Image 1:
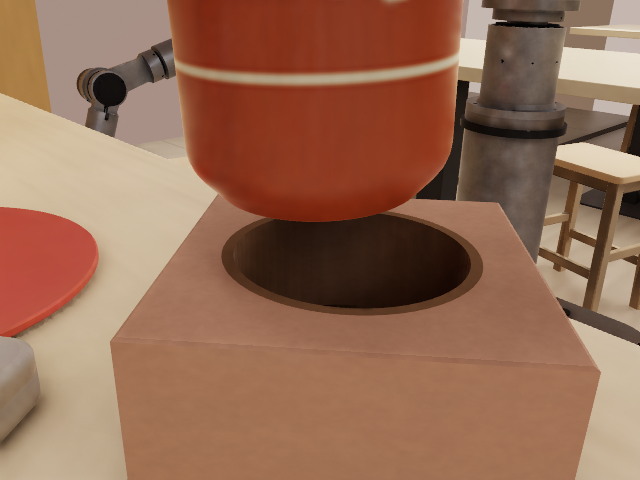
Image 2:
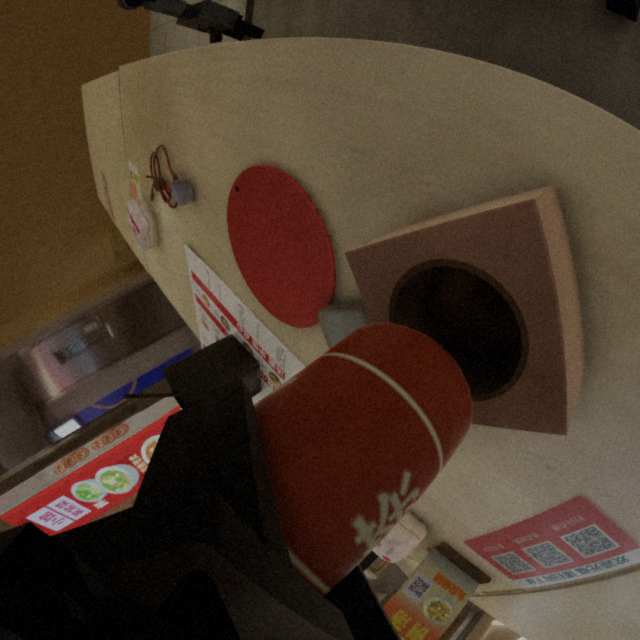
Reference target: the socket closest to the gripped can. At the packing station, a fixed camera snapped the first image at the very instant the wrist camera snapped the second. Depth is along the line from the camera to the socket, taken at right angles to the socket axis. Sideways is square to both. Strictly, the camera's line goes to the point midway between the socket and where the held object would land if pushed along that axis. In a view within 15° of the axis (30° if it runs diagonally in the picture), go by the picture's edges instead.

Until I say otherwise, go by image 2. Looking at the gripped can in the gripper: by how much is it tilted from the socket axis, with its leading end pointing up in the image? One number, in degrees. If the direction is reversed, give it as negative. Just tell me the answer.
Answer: 1
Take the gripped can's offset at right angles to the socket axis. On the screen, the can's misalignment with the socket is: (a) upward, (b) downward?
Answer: (b) downward
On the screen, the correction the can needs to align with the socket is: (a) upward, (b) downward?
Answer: (a) upward
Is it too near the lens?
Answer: No
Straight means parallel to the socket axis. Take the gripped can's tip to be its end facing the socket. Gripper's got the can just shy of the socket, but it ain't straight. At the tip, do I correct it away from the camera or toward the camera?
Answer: Away
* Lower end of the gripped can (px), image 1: [319, 182]
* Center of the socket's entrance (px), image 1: [351, 251]
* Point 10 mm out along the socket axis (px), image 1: [352, 218]
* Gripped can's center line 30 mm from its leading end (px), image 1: [317, 63]
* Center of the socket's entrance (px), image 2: [452, 336]
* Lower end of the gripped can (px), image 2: [416, 377]
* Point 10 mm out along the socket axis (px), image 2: [442, 346]
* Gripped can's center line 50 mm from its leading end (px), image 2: [337, 454]
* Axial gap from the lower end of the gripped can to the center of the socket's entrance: 23 mm
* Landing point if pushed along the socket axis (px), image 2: [441, 351]
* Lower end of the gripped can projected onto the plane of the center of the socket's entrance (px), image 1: [317, 261]
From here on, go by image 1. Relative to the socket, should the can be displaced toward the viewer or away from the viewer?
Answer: Away from the viewer
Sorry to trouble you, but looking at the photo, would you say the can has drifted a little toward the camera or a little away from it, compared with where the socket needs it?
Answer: toward
